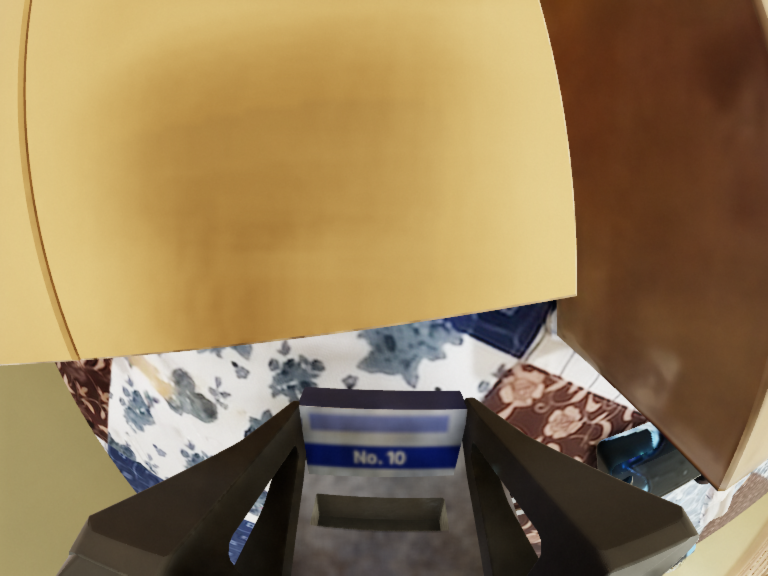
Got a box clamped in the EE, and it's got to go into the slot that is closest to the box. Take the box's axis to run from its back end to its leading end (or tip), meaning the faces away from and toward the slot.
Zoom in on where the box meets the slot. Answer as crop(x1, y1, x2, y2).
crop(260, 316, 520, 576)
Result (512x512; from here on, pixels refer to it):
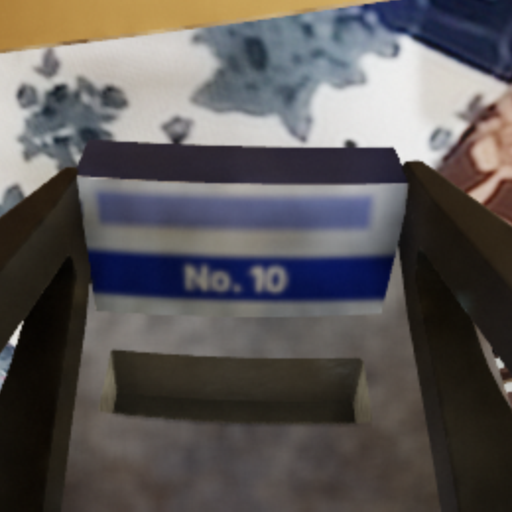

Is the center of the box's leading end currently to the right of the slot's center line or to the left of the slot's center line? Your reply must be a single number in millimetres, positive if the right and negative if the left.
0

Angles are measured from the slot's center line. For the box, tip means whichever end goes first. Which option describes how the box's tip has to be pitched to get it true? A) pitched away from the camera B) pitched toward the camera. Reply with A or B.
A

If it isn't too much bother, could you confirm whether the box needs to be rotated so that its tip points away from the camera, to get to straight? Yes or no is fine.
Yes

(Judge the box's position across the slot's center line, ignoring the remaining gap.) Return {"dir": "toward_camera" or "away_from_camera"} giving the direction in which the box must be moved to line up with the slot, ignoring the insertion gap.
{"dir": "away_from_camera"}

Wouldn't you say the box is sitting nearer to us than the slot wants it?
Yes
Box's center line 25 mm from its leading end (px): (243, 176)
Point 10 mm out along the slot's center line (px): (237, 360)
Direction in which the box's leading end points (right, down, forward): [-0.03, 0.98, 0.21]
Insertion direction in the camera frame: [-0.04, 0.95, 0.30]
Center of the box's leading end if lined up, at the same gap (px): (242, 281)
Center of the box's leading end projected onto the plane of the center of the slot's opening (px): (233, 402)
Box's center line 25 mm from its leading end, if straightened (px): (244, 184)
